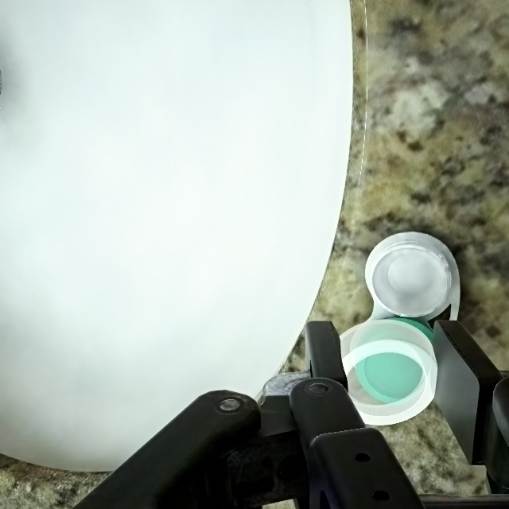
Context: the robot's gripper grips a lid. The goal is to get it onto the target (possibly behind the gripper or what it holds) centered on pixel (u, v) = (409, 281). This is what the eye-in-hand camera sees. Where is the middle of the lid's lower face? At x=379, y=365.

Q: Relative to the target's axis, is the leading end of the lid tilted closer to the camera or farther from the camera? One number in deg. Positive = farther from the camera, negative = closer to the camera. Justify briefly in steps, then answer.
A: Leading end at x=379, y=365
10 mm back along its center line: x=385, y=387
If it were straight, that would be at x=375, y=383
The difference has a component of 2.6 px farther from the camera
At about 3.13 px/mm, that's 2.6 / 3.13 = 0.8 mm
Its rear end leans asin(0.8 / 10) = 5° that way, so its leading end points closer to the camera
Answer: -5
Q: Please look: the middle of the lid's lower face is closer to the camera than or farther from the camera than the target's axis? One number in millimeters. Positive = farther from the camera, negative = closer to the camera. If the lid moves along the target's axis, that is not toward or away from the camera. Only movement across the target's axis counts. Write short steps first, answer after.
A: Leading end at x=379, y=365, target at x=409, y=281
Gap along the axis ≈ 42.3 mm
Pushed straight on, it lands at x=392, y=303
Its miss has a component of 24.8 px farther from the camera
Scale that way ≈ 2.64 px/mm
Offset = 24.8 / 2.64 = 9.4 mm
Answer: 9.4
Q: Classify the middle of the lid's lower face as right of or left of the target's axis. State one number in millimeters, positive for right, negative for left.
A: -4.1
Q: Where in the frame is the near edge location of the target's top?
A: x=416, y=245
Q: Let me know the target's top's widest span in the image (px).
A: 82 px
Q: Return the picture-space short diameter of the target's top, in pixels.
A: 72 px
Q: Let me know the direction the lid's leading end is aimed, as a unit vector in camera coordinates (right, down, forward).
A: [0.01, -0.46, 0.89]
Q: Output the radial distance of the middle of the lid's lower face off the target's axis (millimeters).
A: 10.2 mm
